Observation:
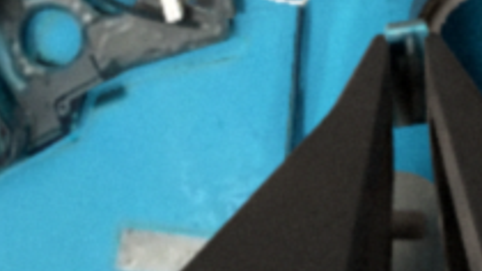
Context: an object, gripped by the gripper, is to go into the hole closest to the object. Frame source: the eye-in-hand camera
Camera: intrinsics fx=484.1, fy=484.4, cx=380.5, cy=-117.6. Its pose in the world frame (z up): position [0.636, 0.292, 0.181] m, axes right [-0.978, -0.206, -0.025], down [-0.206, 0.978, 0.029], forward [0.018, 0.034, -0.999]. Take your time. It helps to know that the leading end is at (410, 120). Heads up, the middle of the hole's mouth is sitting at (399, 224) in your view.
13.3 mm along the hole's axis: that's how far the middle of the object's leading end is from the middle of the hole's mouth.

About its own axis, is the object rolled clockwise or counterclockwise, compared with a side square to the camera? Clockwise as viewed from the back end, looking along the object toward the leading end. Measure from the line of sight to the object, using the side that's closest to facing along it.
counterclockwise

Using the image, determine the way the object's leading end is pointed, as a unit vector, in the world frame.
[-0.24, 0.89, -0.39]

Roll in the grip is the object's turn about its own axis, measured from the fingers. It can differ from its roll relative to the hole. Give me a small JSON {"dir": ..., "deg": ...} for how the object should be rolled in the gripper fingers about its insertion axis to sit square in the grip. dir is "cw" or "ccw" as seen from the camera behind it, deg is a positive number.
{"dir": "cw", "deg": 7}

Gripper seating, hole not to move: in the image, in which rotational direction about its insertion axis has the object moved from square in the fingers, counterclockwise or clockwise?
Counterclockwise

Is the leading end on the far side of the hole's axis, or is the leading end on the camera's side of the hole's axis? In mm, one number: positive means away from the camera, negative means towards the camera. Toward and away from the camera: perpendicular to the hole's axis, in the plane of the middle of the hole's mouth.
+16.0

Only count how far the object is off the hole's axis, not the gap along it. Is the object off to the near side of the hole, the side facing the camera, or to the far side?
far

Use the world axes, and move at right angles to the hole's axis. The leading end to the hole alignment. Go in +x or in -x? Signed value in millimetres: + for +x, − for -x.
+1.5

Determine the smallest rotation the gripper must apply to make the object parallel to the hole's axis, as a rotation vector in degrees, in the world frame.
[1, -1, -3]

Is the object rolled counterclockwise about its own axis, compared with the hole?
yes

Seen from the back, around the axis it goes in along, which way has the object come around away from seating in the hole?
Counterclockwise

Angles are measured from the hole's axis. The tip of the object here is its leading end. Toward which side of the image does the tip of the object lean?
Right

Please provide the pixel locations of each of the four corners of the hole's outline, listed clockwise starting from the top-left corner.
(373, 210), (423, 211), (426, 239), (373, 239)

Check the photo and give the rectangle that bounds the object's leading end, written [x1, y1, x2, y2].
[390, 110, 431, 130]

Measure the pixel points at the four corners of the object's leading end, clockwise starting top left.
(390, 116), (428, 110), (431, 124), (393, 130)

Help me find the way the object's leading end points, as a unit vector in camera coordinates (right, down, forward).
[0.06, 0.91, 0.41]

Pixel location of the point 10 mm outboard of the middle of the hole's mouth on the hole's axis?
(400, 194)

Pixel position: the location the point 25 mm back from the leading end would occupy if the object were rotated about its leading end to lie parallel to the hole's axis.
(414, 38)

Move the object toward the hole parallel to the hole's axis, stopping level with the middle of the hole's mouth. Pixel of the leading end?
(409, 158)
